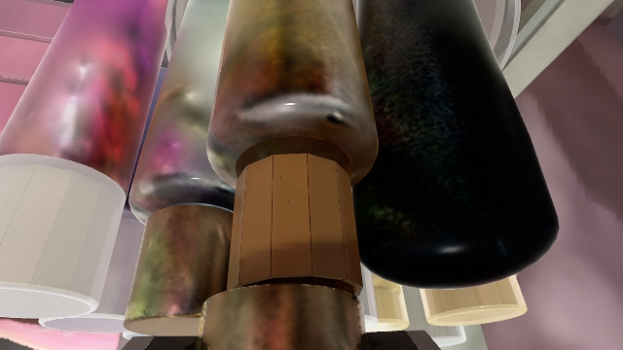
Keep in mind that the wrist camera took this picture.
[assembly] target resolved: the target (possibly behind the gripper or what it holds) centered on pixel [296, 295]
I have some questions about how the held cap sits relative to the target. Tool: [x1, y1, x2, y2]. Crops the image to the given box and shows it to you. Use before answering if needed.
[130, 100, 380, 350]
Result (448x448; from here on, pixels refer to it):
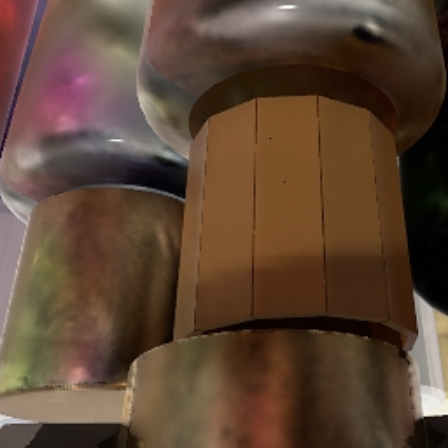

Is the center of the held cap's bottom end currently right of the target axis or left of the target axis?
left

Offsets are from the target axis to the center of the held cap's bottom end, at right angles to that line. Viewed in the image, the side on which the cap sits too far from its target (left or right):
Left

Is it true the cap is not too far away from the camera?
No

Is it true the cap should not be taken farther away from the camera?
Yes

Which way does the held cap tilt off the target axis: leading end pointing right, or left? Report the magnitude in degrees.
right, 1°

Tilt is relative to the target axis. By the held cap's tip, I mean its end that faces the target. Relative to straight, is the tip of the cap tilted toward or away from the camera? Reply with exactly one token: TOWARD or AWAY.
AWAY

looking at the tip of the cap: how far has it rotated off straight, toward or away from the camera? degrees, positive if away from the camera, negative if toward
+3°

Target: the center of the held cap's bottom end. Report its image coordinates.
(276, 373)

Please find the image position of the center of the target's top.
(297, 349)

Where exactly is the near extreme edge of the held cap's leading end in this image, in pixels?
(273, 327)

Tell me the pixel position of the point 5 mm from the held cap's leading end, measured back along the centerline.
(275, 411)

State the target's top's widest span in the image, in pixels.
243 px

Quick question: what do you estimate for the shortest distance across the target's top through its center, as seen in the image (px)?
60 px

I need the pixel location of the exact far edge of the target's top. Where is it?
(296, 375)

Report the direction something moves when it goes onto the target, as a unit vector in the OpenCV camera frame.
[-0.05, -0.84, 0.54]

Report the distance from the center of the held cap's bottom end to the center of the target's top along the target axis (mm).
2.7 mm

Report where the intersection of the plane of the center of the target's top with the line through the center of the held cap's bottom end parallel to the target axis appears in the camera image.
(276, 353)
